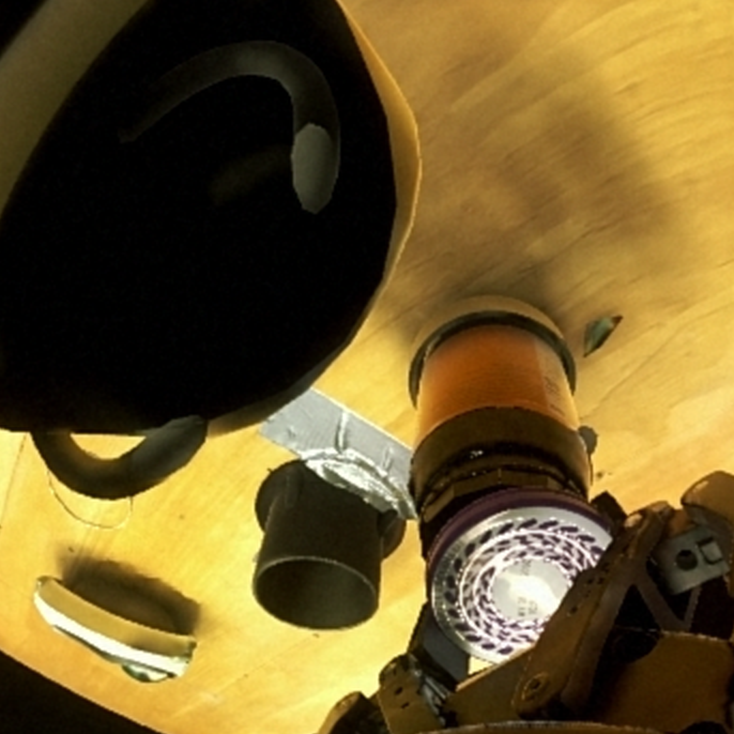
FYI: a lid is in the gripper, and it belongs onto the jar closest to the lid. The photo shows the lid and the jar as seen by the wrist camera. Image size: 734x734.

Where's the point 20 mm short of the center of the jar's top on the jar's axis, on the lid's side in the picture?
(510, 594)
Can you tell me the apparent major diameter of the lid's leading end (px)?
201
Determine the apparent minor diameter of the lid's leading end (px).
163
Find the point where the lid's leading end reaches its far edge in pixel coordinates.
(534, 649)
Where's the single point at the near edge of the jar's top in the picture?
(498, 483)
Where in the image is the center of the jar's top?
(506, 548)
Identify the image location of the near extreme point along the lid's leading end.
(516, 486)
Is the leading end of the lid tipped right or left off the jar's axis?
left
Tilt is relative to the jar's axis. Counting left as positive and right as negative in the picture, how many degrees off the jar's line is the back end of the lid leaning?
-4°
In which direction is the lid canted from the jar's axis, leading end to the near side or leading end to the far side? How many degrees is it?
16 degrees to the far side
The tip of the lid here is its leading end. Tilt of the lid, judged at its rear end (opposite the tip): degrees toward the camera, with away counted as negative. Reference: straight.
16°
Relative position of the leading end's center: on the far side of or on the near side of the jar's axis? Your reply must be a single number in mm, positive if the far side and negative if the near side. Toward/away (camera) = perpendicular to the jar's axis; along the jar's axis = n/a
-1
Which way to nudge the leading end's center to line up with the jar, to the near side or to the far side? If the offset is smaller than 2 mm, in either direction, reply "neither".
neither
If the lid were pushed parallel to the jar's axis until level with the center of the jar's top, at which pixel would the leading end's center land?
(522, 544)
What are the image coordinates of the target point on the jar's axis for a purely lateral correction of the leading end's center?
(509, 581)
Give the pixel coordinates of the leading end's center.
(526, 577)
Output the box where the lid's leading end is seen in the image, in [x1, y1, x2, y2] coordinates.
[424, 485, 623, 651]
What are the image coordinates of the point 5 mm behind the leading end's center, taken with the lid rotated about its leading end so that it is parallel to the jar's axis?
(527, 589)
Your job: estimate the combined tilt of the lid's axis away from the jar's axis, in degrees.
17
